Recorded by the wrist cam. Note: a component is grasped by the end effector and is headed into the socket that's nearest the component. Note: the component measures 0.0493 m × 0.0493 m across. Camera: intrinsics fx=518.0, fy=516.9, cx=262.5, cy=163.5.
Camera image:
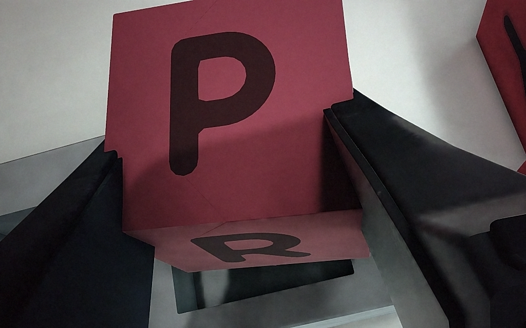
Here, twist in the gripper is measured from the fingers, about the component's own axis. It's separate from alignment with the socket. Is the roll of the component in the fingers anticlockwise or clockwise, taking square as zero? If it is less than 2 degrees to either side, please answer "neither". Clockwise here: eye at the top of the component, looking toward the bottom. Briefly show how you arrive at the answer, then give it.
Across its bottom, its midline runs from (187, 187) to (359, 168)
Square in the fingers, that would run from (187, 197) to (357, 157)
So it's rolled about 8° clockwise
Answer: clockwise

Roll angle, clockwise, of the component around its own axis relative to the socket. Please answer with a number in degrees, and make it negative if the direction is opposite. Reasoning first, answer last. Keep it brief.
Across its bottom, its midline runs from (187, 187) to (359, 168)
Matched to the socket, that would run from (188, 199) to (357, 155)
So it's rolled about 9° clockwise
Answer: 9

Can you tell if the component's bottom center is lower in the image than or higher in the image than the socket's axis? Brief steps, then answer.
Bottom at (270, 177), socket at (247, 208)
Gap along the axis ≈ 8.9 mm
Pushed straight in, it lands at (276, 187)
Its miss has a component of 19.3 px toward the top of the picture
Scale that way ≈ 3.24 px/mm
Offset = 19.3 / 3.24 = 6.0 mm
Answer: higher

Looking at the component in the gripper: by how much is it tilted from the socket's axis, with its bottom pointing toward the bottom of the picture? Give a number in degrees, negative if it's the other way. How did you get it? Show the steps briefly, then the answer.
Bottom at (270, 177)
30 mm back along its center line: (246, 136)
If it were straight, that would be at (246, 136)
The difference has a component of 0.1 px toward the bottom of the picture
At about 4.04 px/mm, that's 0.1 / 4.04 = 0.0 mm
Its top leans asin(0.0 / 30) = 0° that way
Answer: 0

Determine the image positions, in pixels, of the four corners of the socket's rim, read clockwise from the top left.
(156, 152), (312, 110), (354, 273), (177, 314)

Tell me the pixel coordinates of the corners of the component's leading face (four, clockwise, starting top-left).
(187, 110), (350, 88), (370, 258), (186, 272)

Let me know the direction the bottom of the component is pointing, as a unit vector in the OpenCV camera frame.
[0.20, 0.34, 0.92]

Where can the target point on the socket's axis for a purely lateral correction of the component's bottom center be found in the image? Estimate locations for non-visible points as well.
(240, 199)
